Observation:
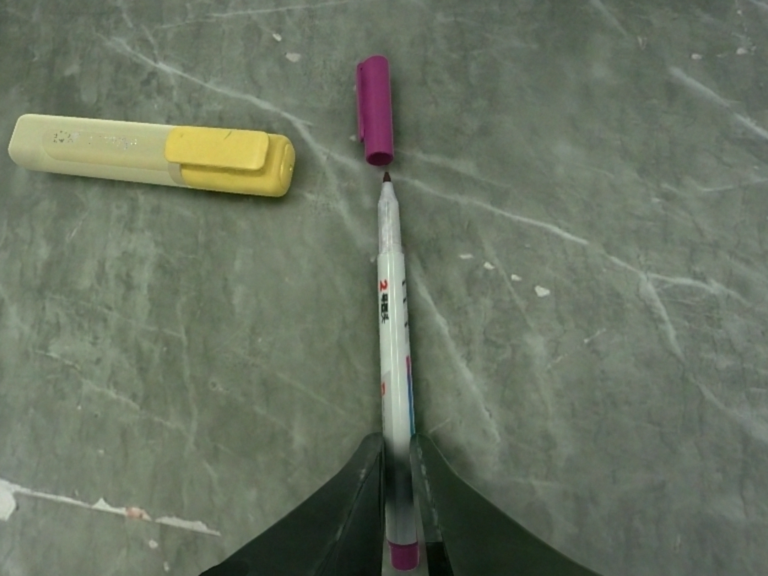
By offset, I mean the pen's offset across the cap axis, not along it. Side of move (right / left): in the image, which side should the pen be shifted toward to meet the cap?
Left
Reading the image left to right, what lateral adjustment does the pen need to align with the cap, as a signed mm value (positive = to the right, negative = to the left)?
-2.4 mm
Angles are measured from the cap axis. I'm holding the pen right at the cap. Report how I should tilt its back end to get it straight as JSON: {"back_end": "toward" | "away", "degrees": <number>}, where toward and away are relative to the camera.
{"back_end": "away", "degrees": 4}
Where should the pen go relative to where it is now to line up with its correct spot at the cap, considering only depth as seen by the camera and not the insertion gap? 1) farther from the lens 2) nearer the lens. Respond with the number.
2
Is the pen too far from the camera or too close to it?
Too far from the camera, by 4.5 mm.
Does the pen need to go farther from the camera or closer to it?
Closer to the camera, by 4.5 mm.
